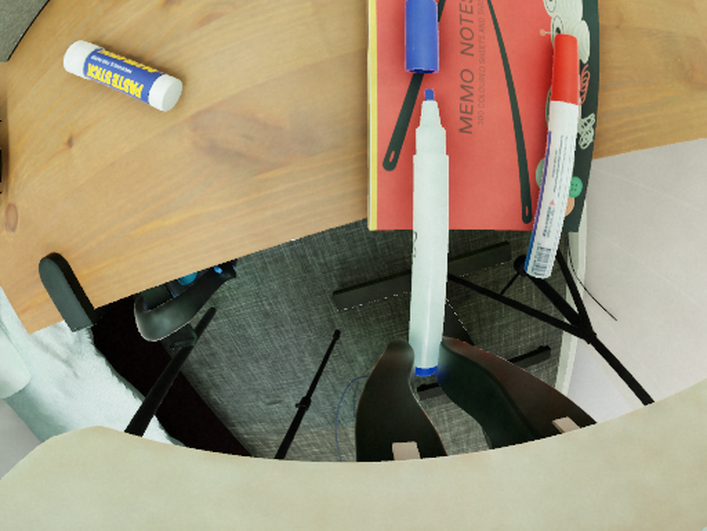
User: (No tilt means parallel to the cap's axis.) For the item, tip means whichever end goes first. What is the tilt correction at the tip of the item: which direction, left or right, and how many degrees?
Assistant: Right, 3°

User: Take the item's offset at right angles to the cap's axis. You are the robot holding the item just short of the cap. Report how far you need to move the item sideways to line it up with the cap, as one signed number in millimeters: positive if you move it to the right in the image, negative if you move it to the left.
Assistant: -3.1 mm

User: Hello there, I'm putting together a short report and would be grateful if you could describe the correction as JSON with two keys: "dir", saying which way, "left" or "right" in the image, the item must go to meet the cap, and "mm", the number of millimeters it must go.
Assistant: {"dir": "left", "mm": 3.1}

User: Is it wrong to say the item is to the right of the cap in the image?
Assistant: No

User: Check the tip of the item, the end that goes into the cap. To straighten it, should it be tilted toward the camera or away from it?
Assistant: Toward the camera

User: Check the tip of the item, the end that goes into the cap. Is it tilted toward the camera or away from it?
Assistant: Away from it

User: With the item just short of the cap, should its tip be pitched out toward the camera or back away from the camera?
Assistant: Out toward the camera
